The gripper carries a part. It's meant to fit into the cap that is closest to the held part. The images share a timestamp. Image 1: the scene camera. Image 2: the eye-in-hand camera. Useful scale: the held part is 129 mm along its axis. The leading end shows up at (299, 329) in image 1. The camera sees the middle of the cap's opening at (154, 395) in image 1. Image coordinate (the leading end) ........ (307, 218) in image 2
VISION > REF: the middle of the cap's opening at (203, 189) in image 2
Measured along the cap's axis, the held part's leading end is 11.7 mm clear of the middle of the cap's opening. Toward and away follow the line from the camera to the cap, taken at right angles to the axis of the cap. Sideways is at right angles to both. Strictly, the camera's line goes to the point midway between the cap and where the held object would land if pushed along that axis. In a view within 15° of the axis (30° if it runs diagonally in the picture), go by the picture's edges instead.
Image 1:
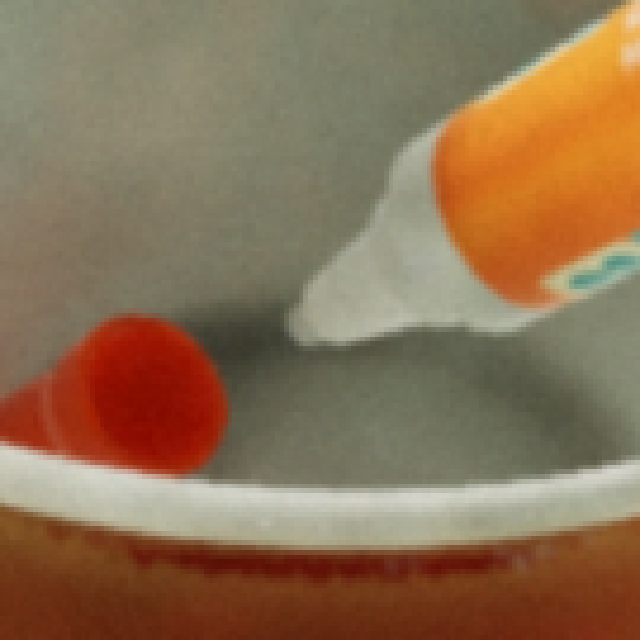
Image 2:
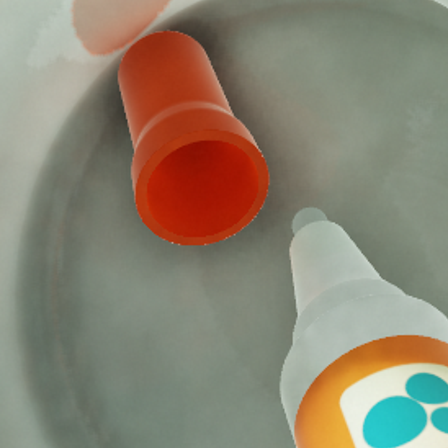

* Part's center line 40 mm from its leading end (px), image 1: (601, 160)
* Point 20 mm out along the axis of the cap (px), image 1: (281, 336)
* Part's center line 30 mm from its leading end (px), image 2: (388, 412)
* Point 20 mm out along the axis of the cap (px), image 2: (241, 302)
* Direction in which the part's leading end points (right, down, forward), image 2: [-0.23, -0.37, 0.90]
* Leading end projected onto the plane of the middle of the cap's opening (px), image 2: (280, 158)
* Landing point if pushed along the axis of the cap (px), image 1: (227, 362)
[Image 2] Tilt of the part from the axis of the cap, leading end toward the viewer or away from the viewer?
Away
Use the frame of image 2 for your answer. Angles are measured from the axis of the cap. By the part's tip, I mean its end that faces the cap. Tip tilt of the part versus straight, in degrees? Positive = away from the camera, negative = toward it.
+3°
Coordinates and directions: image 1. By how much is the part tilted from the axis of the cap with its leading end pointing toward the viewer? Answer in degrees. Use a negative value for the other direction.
-1
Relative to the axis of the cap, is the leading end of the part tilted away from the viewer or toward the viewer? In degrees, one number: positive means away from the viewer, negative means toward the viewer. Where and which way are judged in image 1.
1
